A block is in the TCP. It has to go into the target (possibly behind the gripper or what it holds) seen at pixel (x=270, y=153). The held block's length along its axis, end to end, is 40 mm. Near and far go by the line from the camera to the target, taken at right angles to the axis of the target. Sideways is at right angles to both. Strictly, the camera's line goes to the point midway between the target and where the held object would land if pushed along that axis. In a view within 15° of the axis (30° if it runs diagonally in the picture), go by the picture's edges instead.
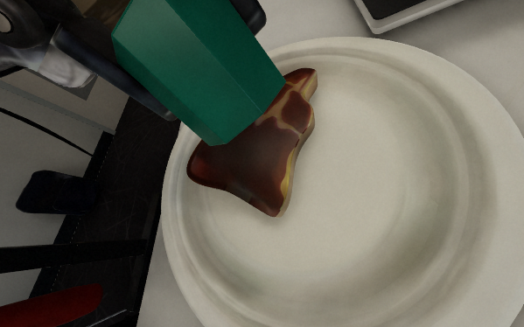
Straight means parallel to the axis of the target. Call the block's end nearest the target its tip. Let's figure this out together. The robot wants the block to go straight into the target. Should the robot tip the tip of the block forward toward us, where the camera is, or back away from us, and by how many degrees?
Back away from us, 32 degrees.
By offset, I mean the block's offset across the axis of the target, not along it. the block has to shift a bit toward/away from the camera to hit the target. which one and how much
toward, 9.8 mm
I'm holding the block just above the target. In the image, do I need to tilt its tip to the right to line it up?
No
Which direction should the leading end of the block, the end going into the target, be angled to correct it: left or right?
left
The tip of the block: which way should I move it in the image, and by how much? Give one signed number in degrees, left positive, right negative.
3°
